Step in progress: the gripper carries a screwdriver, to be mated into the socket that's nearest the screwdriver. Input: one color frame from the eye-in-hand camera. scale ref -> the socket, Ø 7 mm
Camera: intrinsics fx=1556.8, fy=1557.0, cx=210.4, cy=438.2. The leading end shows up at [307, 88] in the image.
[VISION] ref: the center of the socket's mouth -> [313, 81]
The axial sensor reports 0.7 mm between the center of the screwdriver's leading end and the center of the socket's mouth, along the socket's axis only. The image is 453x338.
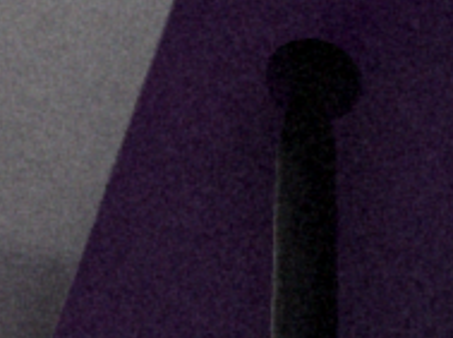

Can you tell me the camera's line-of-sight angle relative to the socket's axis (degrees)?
37.0°

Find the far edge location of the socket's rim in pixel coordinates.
[300, 119]

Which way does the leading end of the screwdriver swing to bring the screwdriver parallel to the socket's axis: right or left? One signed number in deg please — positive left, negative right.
-11.9

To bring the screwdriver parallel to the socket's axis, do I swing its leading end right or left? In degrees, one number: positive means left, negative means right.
-11.9

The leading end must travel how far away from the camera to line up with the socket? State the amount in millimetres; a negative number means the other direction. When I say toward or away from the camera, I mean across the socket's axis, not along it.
-0.3

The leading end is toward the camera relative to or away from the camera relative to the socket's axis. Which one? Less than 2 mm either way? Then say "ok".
ok

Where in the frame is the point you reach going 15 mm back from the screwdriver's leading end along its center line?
[305, 243]

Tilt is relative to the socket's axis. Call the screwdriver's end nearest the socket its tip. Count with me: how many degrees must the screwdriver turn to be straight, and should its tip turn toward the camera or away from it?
2.2 degrees, away from the camera.

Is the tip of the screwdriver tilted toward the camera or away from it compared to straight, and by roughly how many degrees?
Toward the camera, 2.2°

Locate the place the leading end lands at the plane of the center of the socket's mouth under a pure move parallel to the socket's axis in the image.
[309, 82]
